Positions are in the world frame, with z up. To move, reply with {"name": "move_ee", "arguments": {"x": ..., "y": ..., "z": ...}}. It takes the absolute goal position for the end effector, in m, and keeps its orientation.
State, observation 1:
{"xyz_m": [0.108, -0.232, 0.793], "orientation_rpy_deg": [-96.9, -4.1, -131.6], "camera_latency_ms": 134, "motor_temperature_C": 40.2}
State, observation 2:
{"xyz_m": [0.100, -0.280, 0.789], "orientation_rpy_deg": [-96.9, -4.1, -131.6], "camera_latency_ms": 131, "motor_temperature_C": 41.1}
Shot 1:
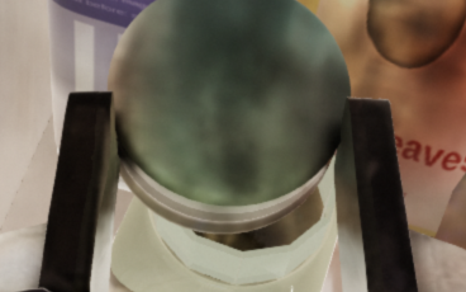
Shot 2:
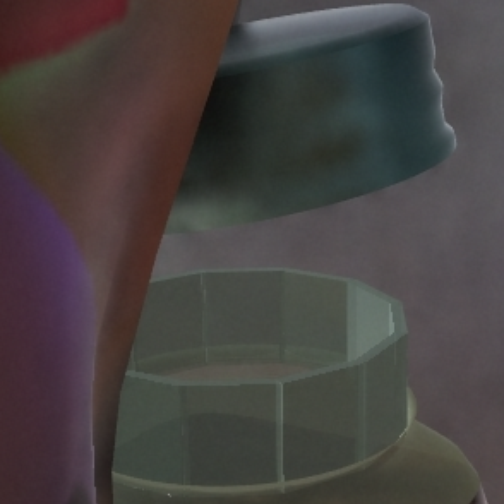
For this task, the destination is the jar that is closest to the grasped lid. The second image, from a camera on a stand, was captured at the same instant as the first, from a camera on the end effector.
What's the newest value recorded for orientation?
[-96.9, -4.1, -131.6]

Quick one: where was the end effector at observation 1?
[0.108, -0.232, 0.793]

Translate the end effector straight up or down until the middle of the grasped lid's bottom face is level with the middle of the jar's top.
{"name": "move_ee", "arguments": {"x": 0.100, "y": -0.280, "z": 0.774}}

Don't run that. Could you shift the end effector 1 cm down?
{"name": "move_ee", "arguments": {"x": 0.100, "y": -0.280, "z": 0.779}}
